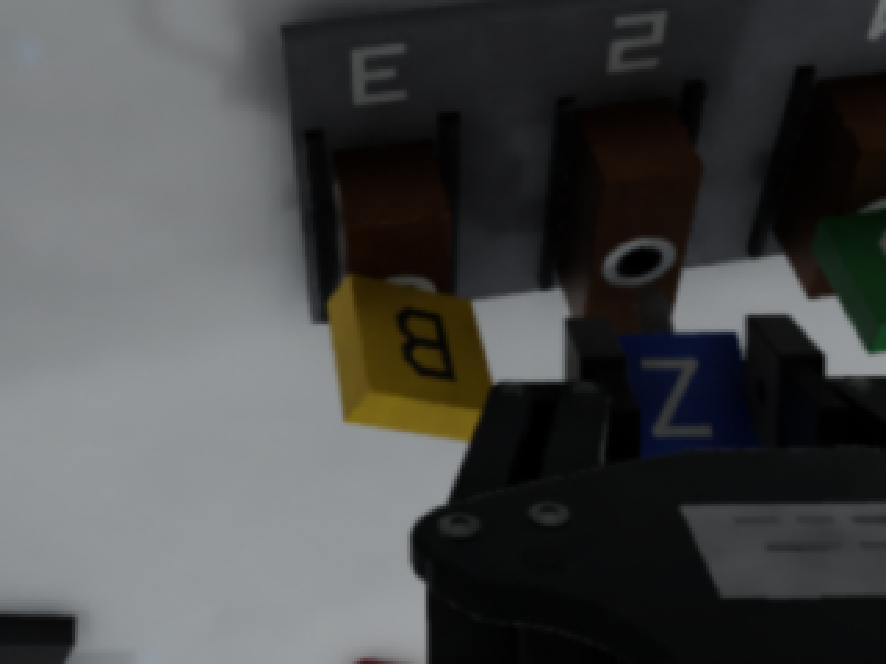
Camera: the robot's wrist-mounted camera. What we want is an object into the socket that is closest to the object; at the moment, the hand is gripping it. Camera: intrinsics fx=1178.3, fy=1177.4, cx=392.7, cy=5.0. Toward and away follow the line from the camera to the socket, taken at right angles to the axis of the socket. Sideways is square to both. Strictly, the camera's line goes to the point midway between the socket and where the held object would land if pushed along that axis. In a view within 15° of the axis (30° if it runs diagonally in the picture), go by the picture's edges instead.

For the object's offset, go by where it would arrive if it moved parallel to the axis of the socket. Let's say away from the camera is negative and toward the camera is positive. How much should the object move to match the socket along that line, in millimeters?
+2.1 mm
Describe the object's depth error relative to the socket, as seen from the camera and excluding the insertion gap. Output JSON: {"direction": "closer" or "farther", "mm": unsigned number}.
{"direction": "farther", "mm": 2.1}
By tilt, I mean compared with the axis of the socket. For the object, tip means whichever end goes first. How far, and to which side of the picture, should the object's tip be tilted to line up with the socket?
9.9° to the left
